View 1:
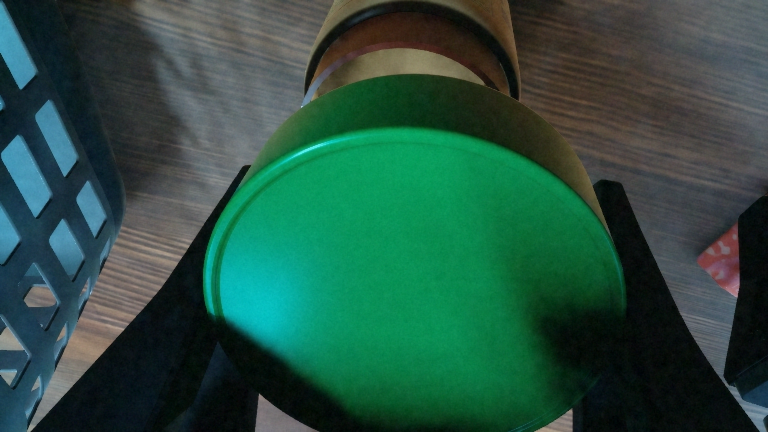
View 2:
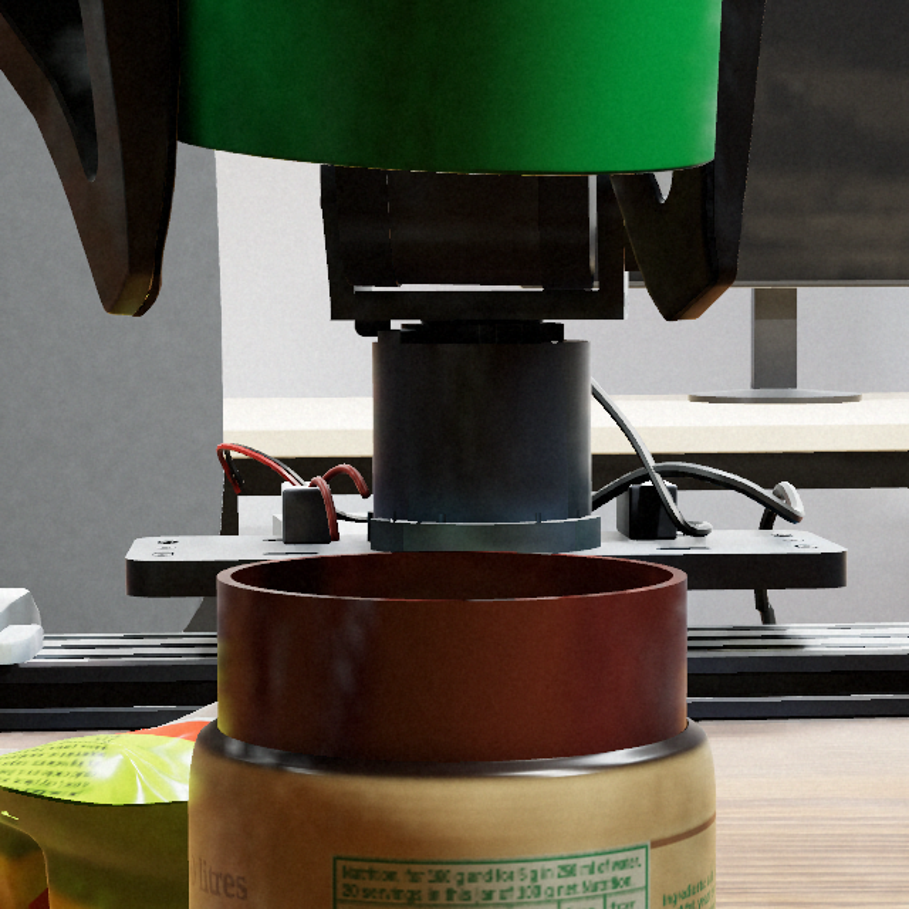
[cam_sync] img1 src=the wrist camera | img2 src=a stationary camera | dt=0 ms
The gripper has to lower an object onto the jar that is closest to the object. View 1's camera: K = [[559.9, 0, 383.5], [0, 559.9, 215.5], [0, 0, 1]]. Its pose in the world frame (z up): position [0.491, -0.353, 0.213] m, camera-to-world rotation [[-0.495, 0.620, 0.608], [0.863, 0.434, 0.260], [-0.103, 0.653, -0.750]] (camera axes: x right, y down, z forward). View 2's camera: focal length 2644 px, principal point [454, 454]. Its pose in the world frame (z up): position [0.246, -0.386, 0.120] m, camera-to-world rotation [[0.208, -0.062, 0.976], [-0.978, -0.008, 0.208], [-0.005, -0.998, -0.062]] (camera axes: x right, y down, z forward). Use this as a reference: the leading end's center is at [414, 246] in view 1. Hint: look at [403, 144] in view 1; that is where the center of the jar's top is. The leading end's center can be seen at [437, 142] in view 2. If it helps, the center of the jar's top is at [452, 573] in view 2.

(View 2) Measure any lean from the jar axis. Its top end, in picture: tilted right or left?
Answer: right

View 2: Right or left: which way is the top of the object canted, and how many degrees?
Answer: Right, 3.1 degrees

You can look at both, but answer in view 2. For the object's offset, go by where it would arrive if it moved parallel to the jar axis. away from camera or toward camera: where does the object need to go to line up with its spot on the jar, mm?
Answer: away from camera, 14.2 mm

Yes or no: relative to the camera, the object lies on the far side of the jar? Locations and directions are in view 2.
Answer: No

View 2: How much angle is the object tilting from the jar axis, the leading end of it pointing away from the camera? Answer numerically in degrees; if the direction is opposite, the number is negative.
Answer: 8.8

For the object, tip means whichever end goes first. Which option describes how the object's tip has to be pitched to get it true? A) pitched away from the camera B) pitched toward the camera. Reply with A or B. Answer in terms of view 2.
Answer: B

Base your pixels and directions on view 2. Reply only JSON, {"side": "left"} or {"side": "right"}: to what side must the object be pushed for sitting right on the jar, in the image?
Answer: {"side": "right"}
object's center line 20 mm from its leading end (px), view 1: [406, 319]
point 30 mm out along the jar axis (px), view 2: [451, 334]
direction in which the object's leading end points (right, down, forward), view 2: [-0.05, 0.98, 0.21]
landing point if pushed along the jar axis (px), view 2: [439, 585]
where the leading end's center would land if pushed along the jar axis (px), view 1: [427, 103]
